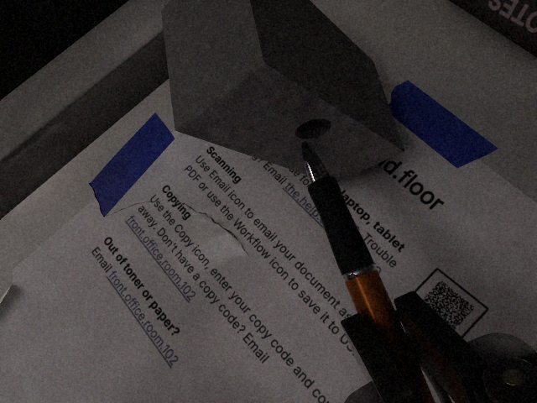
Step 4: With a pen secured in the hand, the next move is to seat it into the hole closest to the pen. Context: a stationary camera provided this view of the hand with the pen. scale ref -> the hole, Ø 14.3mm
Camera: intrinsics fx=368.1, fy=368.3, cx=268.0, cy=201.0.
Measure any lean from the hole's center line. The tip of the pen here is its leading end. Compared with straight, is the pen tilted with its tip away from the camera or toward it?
It's tilted with its tip toward the camera.

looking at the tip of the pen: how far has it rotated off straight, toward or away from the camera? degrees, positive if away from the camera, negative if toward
-3°

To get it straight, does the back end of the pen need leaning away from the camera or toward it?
Toward the camera

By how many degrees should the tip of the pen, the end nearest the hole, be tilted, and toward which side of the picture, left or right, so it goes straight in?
8° to the right

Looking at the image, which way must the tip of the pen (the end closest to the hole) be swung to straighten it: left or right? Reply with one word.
right

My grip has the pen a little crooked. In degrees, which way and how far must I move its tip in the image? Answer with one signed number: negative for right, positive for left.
-8°

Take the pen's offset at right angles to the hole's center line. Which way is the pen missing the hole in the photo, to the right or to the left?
It's missing it to the left.

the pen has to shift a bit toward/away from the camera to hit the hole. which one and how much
toward, 4.6 mm

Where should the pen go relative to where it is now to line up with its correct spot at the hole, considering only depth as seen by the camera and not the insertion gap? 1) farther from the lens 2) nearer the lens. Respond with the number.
2
